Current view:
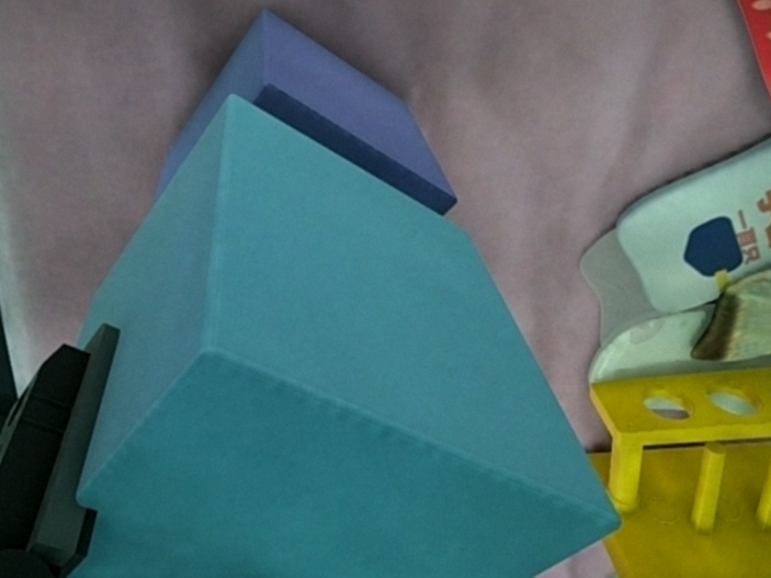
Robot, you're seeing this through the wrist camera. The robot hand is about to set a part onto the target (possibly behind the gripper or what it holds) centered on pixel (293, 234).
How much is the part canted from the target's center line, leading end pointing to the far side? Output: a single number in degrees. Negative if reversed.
0
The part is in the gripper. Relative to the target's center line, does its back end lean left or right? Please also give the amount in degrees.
0 degrees
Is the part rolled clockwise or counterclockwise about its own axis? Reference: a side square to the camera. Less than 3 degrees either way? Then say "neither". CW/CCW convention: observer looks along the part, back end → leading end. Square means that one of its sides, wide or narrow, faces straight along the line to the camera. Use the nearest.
Clockwise
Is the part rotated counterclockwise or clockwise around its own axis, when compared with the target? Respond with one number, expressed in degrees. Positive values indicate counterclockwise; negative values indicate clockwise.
0
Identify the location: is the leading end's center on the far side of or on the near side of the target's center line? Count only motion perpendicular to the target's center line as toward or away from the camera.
Near side
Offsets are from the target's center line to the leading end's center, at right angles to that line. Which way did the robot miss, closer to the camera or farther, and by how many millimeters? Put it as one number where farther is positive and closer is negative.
-5.1 mm
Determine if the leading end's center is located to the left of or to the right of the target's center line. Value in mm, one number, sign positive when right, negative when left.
-5.2
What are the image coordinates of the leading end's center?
(276, 262)
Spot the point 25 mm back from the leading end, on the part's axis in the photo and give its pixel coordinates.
(279, 338)
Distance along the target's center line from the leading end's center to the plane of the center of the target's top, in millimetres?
17.9 mm
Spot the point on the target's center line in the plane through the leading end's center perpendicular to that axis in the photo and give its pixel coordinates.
(297, 276)
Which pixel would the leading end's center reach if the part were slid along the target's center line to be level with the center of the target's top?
(274, 221)
